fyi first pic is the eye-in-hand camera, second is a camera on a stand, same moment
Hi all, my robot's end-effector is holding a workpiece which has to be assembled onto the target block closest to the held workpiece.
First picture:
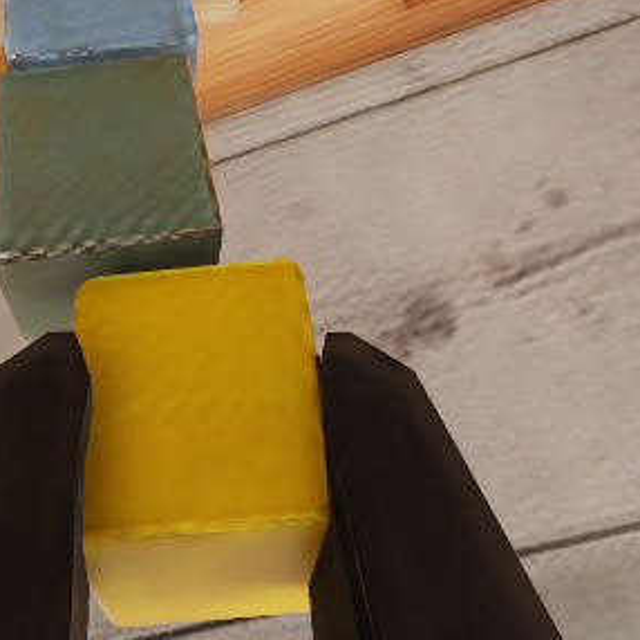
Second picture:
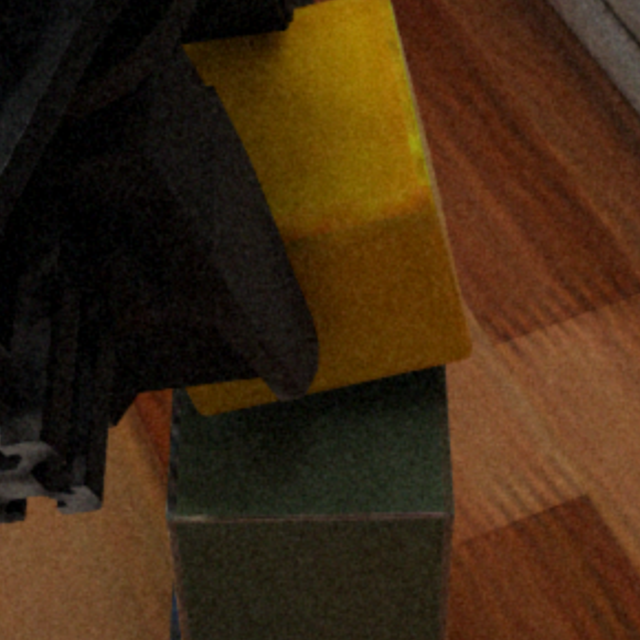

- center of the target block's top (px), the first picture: [114, 291]
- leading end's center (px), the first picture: [199, 324]
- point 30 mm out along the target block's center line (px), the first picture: [138, 550]
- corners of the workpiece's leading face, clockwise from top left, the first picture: [76, 274], [298, 252], [304, 367], [116, 385]
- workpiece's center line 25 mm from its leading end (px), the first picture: [209, 535]
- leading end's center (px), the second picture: [319, 283]
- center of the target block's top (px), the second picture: [309, 399]
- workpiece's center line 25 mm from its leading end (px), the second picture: [269, 146]
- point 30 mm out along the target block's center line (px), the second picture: [302, 208]
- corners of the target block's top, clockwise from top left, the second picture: [176, 292], [442, 288], [457, 518], [162, 521]
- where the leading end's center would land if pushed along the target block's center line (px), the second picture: [320, 317]
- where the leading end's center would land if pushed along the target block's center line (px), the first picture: [192, 282]

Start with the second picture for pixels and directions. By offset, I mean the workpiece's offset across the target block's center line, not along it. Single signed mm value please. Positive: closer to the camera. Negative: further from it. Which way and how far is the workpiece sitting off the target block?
-11.1

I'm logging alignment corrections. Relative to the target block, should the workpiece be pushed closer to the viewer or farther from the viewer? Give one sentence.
It should be pushed closer to the viewer.

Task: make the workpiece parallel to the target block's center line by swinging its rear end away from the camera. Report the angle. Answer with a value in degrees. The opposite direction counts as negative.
+7.1

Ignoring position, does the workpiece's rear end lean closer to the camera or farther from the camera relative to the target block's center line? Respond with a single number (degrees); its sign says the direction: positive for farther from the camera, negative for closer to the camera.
-7.1

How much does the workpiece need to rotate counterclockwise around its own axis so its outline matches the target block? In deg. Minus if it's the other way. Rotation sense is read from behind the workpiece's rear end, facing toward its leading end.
-6.9

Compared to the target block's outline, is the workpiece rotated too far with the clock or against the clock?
against

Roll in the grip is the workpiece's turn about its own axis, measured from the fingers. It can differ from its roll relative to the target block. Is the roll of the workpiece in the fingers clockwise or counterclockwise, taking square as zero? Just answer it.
counterclockwise

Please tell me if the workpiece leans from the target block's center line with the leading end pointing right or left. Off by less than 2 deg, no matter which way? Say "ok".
right

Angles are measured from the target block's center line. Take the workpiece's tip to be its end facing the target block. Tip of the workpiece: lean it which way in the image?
Left
